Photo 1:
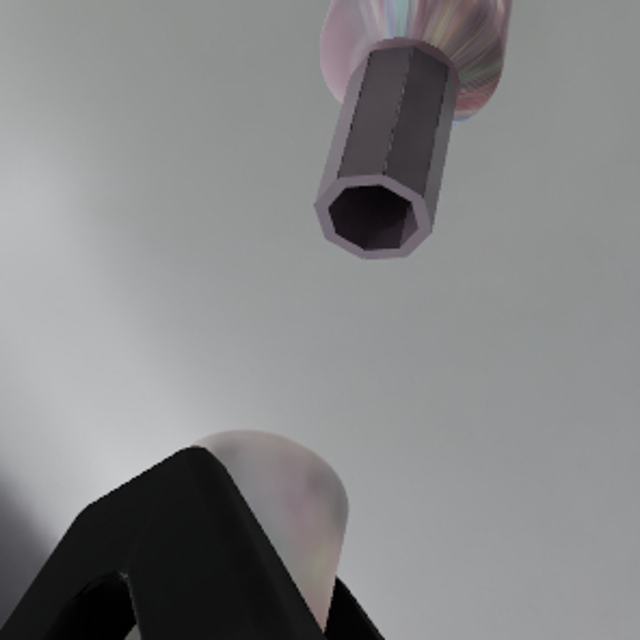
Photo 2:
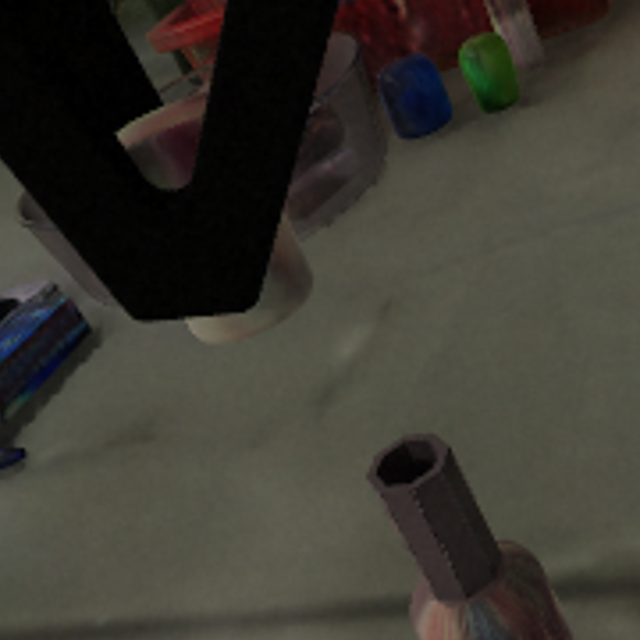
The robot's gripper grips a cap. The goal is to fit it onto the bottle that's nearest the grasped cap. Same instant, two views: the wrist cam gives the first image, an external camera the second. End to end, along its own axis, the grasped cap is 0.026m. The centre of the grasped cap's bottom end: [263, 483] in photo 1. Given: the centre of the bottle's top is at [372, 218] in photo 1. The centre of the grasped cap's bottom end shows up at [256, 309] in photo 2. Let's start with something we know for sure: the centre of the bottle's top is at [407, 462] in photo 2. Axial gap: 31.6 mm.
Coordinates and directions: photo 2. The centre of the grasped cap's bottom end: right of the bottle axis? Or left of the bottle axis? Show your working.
Leading end at [256, 309], bottle at [407, 462]
Gap along the axis ≈ 31.6 mm
Pushed straight on, it lands at [358, 487]
Its miss has a component of 55.6 px left
Scale that way ≈ 7.06 px/mm
Offset = 55.6 / 7.06 = 7.9 mm
Answer: left
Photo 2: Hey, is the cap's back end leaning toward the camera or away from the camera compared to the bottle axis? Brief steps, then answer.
If it were straight, the cap would be seen about 66° from end-on
It's seen about 68° from end-on
Its back end leans 68 - 66 = 2° away from the camera, so its leading end points toward the camera
Answer: away
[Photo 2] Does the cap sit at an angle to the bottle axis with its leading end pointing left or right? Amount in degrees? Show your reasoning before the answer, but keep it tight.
Leading end at [256, 309]
20 mm back along its center line: [184, 166]
If it were straight, that would be at [178, 171]
The difference has a component of 8.0 px right
At about 8.67 px/mm, that's 8.0 / 8.67 = 0.9 mm
Its back end leans asin(0.9 / 20) = 3° that way, so its leading end points left
Answer: left, 3 degrees
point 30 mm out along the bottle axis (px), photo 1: [321, 440]
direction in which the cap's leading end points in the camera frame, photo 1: [0.23, -0.67, 0.71]
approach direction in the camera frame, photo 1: [0.23, -0.71, 0.67]
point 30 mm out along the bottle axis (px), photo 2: [317, 291]
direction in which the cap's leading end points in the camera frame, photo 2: [0.35, 0.81, 0.48]
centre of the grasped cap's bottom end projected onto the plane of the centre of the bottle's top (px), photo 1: [324, 251]
